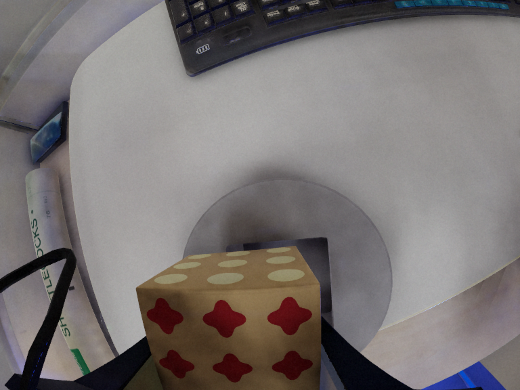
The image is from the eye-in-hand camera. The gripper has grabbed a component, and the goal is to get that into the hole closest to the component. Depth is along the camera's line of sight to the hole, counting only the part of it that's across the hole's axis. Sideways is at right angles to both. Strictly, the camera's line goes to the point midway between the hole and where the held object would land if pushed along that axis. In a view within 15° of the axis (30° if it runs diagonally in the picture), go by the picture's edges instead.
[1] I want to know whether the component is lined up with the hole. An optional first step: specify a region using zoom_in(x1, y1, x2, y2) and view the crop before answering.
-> zoom_in(150, 120, 420, 390)
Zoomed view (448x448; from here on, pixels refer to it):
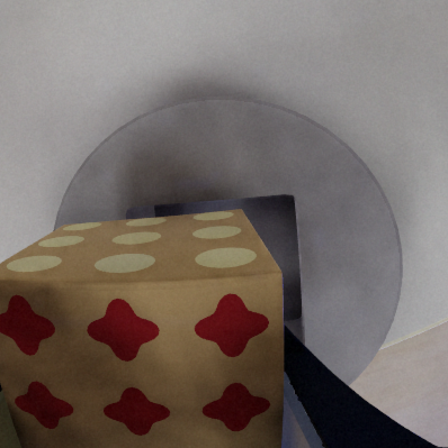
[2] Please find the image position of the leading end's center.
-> (160, 300)
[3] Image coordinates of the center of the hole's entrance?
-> (215, 285)
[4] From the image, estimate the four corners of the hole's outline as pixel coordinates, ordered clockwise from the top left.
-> (123, 207), (295, 191), (306, 355), (144, 358)
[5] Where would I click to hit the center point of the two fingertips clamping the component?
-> (155, 331)
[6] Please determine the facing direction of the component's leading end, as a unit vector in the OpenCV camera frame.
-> [0.03, 0.03, 1.00]
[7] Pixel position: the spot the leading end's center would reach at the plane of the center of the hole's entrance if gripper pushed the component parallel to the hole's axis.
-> (172, 285)
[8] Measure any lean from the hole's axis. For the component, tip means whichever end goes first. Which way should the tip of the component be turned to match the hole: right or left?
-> Right
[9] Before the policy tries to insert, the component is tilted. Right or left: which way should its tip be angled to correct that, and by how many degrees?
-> Right, 12 degrees
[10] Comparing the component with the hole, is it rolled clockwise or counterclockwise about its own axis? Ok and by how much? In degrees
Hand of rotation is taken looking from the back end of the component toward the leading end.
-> 1 degree clockwise
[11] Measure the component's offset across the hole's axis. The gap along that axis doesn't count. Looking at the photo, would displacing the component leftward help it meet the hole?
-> No
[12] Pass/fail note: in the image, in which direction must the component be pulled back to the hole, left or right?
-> Right
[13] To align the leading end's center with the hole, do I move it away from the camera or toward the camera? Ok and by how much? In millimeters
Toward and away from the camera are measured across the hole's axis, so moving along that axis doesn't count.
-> 8.9 mm toward
